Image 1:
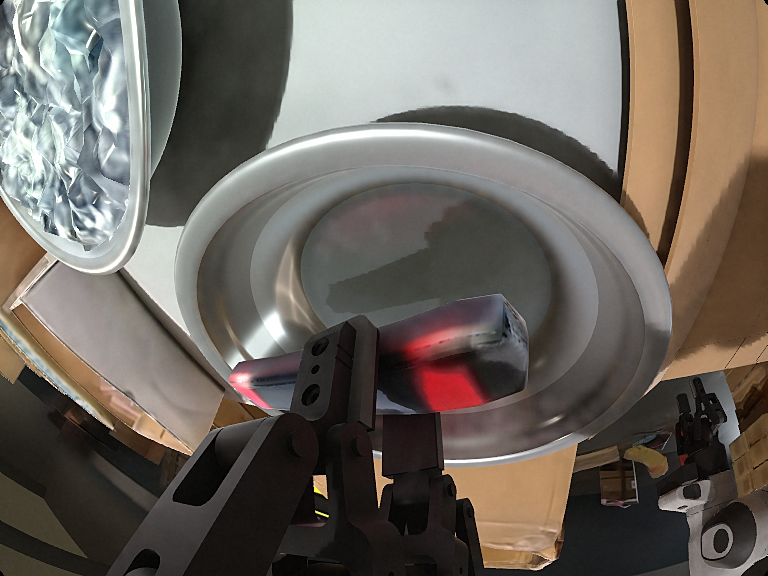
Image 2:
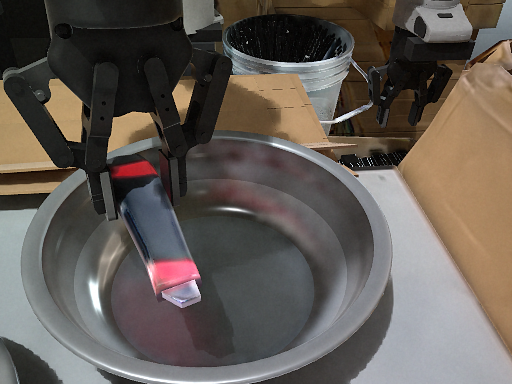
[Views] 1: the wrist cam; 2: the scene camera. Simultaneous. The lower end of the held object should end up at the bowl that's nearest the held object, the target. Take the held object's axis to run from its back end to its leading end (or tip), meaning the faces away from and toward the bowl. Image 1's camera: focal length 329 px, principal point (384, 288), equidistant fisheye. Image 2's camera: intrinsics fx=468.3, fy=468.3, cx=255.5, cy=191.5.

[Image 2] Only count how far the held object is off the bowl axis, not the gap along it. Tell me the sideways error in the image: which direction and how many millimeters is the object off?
Left, 42.1 mm

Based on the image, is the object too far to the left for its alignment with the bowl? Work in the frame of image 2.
Yes

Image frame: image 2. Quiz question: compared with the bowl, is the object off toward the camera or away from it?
Toward it
